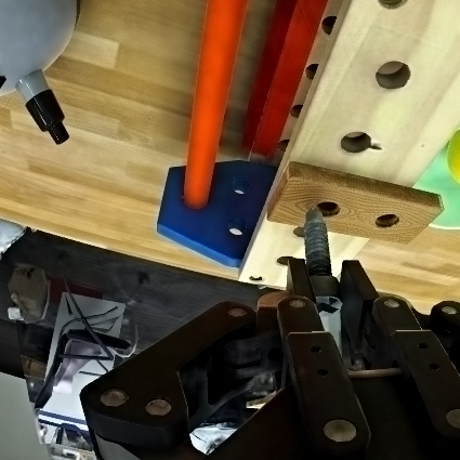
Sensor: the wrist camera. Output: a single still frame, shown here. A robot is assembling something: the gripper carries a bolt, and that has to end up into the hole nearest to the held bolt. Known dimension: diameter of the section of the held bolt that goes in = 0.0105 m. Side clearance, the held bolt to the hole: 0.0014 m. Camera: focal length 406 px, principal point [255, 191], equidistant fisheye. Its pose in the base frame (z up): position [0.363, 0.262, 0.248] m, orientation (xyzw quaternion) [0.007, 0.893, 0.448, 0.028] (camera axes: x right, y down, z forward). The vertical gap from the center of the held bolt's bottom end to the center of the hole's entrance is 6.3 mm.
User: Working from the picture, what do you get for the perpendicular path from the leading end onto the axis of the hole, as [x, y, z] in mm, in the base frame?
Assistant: [-7.3, 5.0, 0.0]
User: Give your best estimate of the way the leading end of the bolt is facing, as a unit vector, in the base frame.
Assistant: [0.02, 0.17, -0.98]
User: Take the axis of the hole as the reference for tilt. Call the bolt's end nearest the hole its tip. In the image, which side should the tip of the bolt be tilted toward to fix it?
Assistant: Right
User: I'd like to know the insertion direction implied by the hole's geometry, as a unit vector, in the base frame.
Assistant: [0.00, 0.00, -1.00]
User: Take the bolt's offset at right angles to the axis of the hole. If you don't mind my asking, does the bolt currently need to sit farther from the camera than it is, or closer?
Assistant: farther
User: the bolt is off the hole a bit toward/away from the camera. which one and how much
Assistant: toward, 5.8 mm
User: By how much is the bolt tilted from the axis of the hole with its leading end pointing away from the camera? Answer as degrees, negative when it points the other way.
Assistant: 10
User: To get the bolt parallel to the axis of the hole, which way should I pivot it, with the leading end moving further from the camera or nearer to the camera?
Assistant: nearer
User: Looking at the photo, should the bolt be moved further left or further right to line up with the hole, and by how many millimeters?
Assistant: Further right, 6.6 mm
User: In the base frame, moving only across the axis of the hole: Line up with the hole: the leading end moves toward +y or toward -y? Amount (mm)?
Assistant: +y, 5.0 mm
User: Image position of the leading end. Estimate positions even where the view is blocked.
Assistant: [313, 214]
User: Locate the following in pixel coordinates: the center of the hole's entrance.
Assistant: [326, 209]
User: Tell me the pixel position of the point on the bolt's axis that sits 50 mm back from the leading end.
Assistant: [321, 302]
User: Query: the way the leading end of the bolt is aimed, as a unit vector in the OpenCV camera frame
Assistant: [0.03, -0.69, 0.73]
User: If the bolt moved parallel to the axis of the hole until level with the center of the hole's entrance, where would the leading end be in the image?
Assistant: [313, 204]
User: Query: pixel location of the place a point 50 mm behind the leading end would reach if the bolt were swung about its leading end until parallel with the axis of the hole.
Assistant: [317, 311]
